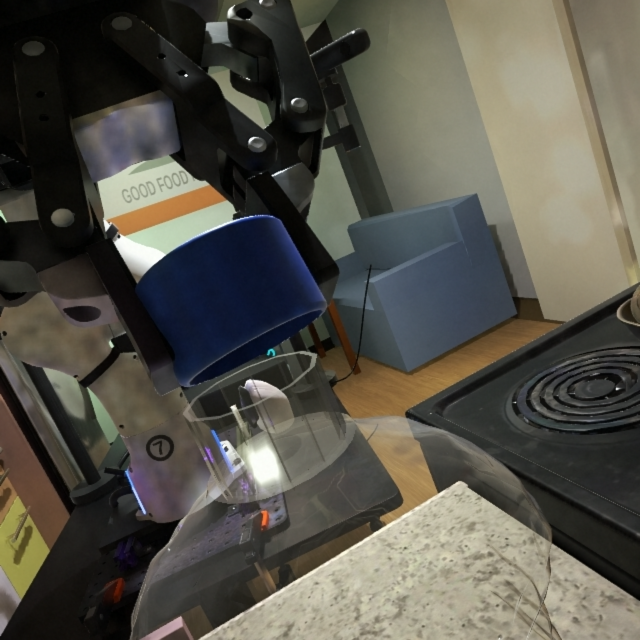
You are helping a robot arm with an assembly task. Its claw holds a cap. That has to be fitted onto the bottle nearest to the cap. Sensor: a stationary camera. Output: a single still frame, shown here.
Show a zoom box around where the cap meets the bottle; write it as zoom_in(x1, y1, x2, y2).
zoom_in(80, 220, 370, 510)
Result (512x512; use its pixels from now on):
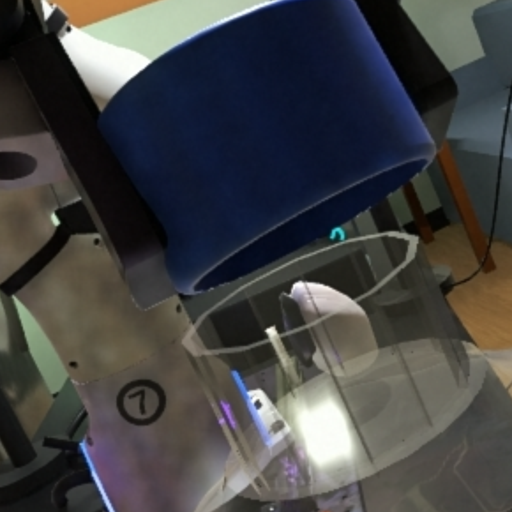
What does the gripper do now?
Swing the cap's tail end 5° to the right and 19° toward the viewer, pivoting on its bottom. Move the cap 5.1 mm to the left and 1.9 mm toward the viewer. Then guide it straight on.
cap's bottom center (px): (313, 225)
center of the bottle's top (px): (301, 288)
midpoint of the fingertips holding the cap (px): (304, 208)
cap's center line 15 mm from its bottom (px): (263, 136)
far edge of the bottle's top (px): (291, 260)
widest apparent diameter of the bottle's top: 258 px
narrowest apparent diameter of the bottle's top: 67 px
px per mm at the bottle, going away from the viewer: 1.8
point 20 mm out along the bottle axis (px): (244, 160)
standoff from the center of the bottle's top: 7.2 mm
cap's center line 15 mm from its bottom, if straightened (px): (271, 130)
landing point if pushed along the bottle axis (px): (333, 270)
